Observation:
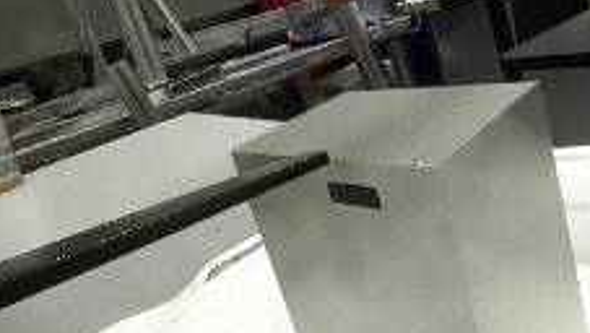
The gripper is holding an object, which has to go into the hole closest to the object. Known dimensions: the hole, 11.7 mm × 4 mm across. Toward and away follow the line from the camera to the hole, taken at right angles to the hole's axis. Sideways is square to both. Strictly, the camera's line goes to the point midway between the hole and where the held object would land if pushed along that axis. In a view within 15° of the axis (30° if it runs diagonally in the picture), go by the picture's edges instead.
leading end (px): [319, 156]
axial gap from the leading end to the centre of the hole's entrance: 0.24 cm
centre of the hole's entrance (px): [353, 194]
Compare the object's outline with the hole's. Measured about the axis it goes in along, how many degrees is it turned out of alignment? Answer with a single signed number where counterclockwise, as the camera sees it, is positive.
+7 degrees
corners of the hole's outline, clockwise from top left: [325, 181], [375, 186], [382, 209], [332, 202]
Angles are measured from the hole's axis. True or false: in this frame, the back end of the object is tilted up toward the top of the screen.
True
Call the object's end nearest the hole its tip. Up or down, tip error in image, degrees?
Down 8°
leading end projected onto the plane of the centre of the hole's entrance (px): [329, 149]
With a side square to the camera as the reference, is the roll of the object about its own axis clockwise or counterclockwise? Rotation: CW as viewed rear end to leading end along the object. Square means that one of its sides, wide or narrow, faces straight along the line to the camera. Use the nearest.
clockwise
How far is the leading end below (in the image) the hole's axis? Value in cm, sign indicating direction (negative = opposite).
-0.82
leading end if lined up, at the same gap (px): [343, 202]
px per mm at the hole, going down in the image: 6.2
